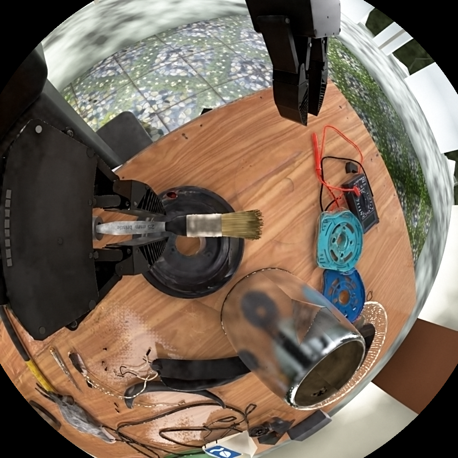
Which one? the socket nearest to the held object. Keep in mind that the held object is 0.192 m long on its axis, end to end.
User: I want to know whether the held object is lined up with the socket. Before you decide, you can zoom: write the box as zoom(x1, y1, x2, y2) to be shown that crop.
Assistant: zoom(70, 190, 170, 290)
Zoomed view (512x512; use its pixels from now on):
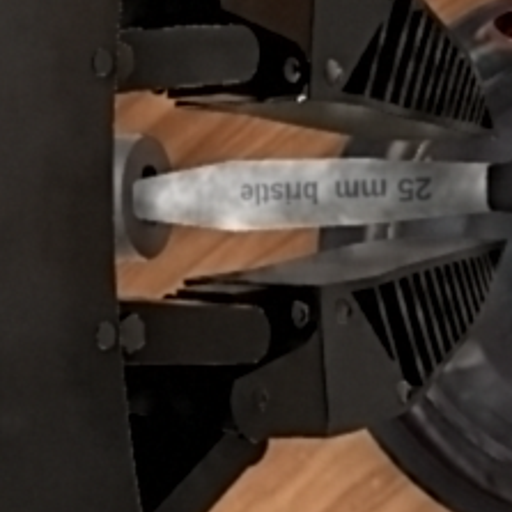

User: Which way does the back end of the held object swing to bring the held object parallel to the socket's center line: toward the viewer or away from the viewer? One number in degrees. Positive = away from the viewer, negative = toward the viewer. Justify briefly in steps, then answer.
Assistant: If it were straight, the held object would be seen about 61° from end-on
It's seen about 47° from end-on
Its back end leans 61 - 47 = 14° toward the viewer, so its leading end points away from the viewer
=> 14

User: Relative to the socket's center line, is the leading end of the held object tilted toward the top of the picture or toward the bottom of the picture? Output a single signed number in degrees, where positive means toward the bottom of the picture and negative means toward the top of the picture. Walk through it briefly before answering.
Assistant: Leading end at (141, 199)
50 mm back along its center line: (306, 193)
If it were straight, that would be at (328, 194)
The difference has a component of 2.1 px toward the top of the picture
At about 4.59 px/mm, that's 2.1 / 4.59 = 0.5 mm
Its back end leans asin(0.5 / 50) = 1° that way, so its leading end points toward the bottom of the picture
=> 1

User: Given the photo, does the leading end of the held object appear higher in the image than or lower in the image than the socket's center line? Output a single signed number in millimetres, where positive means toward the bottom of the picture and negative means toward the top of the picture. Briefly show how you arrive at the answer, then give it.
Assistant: Leading end at (141, 199), socket at (149, 197)
Gap along the axis ≈ 1.4 mm
Pushed straight in, it lands at (136, 199)
Its miss has a component of 1.5 px toward the bottom of the picture
Scale that way ≈ 4.21 px/mm
Offset = 1.5 / 4.21 = 0.4 mm
=> 0.4

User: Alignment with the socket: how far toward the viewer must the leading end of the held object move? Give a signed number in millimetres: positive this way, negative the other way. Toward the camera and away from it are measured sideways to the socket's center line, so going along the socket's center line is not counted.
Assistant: -7.0

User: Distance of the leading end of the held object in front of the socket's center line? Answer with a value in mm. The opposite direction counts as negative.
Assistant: 7.0
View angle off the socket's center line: 61°
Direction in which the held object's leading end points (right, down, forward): [-1.00, 0.02, 0.03]
